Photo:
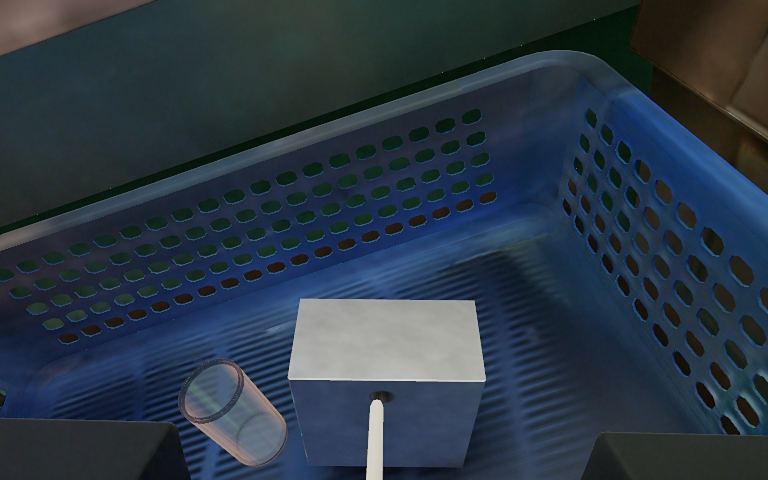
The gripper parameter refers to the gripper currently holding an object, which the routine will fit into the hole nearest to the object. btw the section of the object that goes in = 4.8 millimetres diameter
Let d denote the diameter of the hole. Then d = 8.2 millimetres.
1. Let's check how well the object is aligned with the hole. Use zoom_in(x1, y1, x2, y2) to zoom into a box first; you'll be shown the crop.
zoom_in(310, 320, 470, 480)
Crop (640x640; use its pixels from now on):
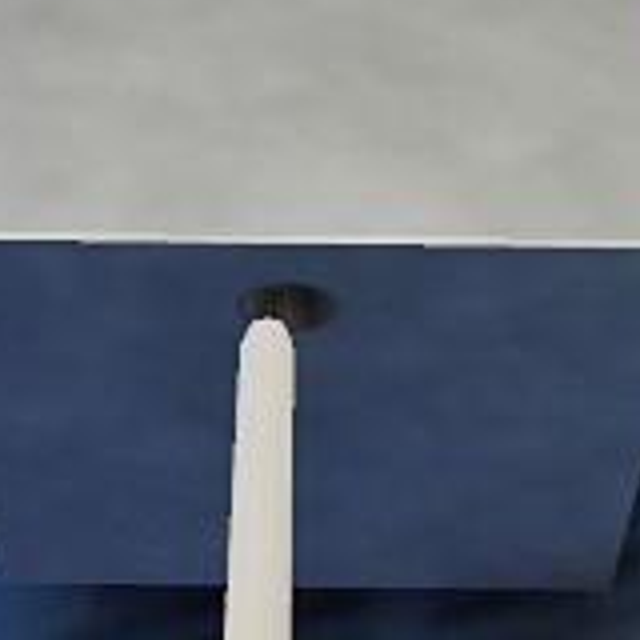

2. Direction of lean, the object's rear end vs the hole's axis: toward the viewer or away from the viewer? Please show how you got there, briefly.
If it were straight, the object would be seen about 62° from end-on
It's seen about 55° from end-on
Its rear end leans 62 - 55 = 7° toward the viewer, so its leading end points away from the viewer
So: toward

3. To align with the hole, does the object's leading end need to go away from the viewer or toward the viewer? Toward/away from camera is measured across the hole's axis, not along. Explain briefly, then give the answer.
Leading end at (267, 329), hole at (288, 307)
Gap along the axis ≈ 5.1 mm
Pushed straight in, it lands at (268, 277)
Its miss has a component of 29.6 px toward the viewer
Scale that way ≈ 5.6 px/mm
Offset = 29.6 / 5.6 = 5.3 mm
So: away

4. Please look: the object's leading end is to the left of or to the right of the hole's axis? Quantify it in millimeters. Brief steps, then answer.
Leading end at (267, 329), hole at (288, 307)
Gap along the axis ≈ 5.1 mm
Pushed straight in, it lands at (268, 277)
Its miss has a component of 20.5 px to the left
Scale that way ≈ 11.03 px/mm
Offset = 20.5 / 11.03 = 1.9 mm
So: left, 1.9 mm

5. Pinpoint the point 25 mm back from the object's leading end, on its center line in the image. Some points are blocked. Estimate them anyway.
(258, 603)

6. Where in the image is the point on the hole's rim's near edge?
(289, 284)

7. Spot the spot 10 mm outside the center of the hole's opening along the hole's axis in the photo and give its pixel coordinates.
(287, 411)

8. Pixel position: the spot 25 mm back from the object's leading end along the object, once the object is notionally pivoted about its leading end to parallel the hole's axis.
(261, 620)

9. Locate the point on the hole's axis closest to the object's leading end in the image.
(288, 359)

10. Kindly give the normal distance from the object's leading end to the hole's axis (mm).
5.6 mm
